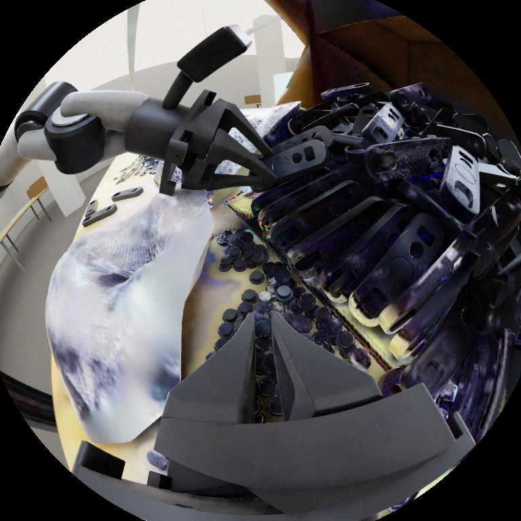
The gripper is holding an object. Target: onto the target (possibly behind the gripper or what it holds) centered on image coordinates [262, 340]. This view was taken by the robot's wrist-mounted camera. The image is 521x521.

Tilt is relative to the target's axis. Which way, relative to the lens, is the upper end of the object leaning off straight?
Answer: Toward the lens
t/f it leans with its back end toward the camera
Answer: true
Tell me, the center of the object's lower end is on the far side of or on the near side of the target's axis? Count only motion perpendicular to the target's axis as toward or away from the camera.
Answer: Far side
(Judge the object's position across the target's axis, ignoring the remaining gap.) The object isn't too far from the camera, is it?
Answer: Yes, it is.
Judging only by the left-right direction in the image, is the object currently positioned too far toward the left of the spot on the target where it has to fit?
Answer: No
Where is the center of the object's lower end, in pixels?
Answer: (262, 327)
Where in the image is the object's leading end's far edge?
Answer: (260, 317)
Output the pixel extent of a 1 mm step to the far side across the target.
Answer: 1.4
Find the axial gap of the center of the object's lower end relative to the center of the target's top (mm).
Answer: 6.5 mm
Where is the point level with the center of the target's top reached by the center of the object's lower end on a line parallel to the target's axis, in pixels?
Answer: (263, 331)
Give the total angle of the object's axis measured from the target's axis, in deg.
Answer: 37 degrees
